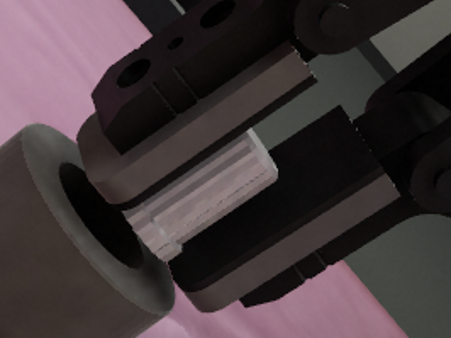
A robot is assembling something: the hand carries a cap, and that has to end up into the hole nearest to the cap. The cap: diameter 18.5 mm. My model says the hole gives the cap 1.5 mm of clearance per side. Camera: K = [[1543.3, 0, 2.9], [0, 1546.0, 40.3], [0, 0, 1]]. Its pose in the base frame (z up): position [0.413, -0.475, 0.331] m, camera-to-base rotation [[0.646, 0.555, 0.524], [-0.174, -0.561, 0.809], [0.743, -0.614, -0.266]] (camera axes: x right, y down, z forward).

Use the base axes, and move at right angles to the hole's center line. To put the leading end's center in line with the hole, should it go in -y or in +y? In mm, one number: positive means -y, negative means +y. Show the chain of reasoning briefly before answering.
Move down in the image ≈ -3.2 mm, along [0.76, -0.65, 0.00]
Move away from the camera ≈ 0.6 mm, along [0.65, 0.76, 0.00]
y: -3.2 × -0.65 + 0.6 × 0.76 = 2.5 mm
So: -2.5
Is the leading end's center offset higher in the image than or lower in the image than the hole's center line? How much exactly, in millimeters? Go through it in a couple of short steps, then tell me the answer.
Leading end at [134, 214], hole at [101, 215]
Gap along the axis ≈ 4.7 mm
Pushed straight in, it lands at [112, 231]
Its miss has a component of 19.4 px down in the image
Scale that way ≈ 6.12 px/mm
Offset = 19.4 / 6.12 = 3.2 mm
So: lower, 3.2 mm
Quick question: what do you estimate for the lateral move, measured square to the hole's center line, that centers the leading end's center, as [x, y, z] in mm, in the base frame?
[-2.0, 2.6, 0.0]
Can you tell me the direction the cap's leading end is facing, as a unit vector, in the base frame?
[-0.11, -0.05, -0.99]
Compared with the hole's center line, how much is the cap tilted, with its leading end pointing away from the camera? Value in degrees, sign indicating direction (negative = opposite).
-6
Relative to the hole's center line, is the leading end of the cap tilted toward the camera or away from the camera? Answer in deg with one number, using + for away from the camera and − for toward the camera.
-6
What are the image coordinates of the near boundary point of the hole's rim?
[85, 226]
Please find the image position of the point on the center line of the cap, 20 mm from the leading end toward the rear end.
[235, 145]
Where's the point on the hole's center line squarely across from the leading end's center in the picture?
[123, 198]
